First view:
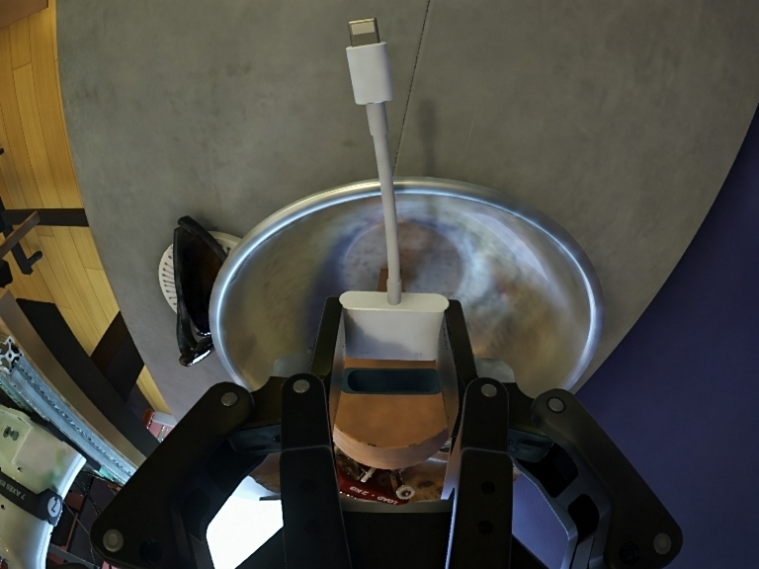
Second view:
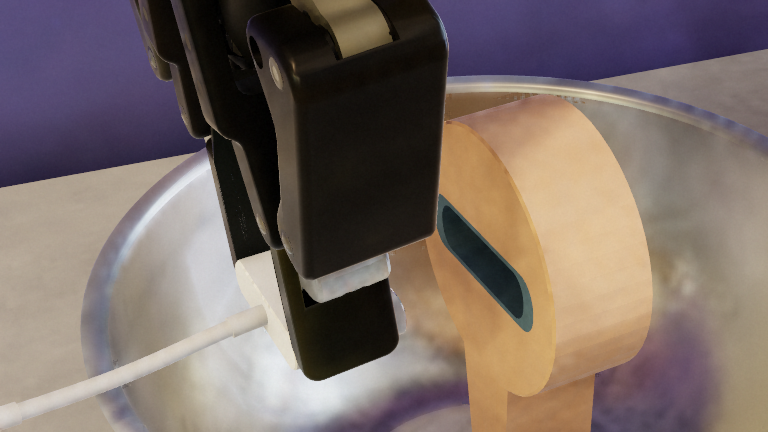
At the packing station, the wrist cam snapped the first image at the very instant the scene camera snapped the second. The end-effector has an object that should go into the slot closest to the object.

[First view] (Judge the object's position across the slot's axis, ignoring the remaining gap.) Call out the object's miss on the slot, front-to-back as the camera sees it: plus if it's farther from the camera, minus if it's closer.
-5 mm
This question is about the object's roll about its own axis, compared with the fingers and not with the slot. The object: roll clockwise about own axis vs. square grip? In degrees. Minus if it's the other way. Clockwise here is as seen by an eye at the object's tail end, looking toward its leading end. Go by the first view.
0.8
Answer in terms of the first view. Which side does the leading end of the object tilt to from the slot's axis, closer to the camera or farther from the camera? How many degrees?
1.2° farther
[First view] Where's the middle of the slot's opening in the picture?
(391, 381)
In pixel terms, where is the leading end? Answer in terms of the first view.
(391, 352)
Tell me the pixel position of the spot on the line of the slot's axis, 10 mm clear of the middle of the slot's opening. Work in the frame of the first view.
(391, 368)
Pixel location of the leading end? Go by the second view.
(374, 277)
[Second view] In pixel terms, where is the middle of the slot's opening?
(481, 260)
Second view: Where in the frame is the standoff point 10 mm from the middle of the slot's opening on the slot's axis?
(443, 272)
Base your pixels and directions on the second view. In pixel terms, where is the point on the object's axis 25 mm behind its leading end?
(271, 307)
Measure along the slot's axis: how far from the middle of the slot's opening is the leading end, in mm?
27 mm
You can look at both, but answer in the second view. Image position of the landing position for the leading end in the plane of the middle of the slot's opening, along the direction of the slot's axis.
(481, 243)
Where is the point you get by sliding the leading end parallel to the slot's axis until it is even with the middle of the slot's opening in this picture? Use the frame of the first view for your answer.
(390, 390)
